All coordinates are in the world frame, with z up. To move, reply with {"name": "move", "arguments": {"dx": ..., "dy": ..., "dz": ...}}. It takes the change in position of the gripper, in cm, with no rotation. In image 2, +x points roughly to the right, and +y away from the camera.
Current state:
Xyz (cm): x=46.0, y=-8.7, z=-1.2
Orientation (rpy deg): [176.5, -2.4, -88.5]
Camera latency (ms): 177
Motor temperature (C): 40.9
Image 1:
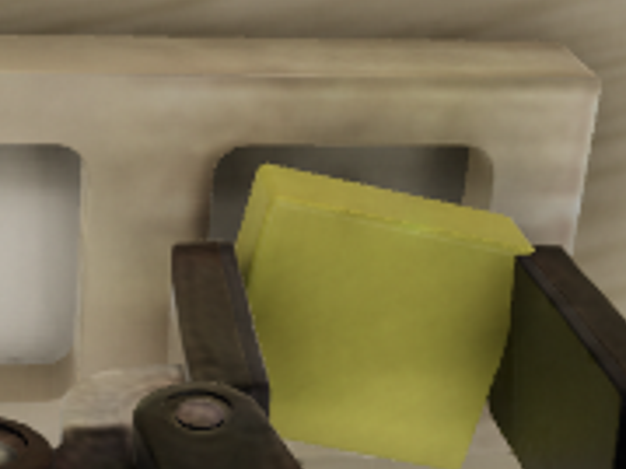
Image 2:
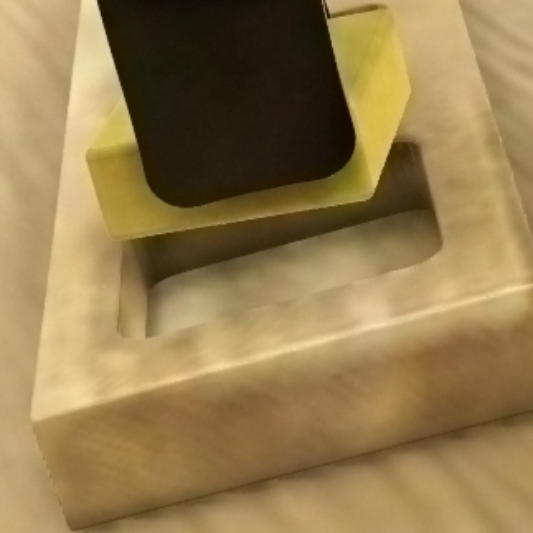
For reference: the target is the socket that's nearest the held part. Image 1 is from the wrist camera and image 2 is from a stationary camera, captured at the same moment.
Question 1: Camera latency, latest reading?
177 ms
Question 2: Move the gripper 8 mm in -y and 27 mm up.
{"name": "move", "arguments": {"dx": 0.0, "dy": -0.8, "dz": 2.7}}
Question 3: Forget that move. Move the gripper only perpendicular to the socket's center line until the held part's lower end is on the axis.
{"name": "move", "arguments": {"dx": -0.1, "dy": -0.1, "dz": 0.0}}
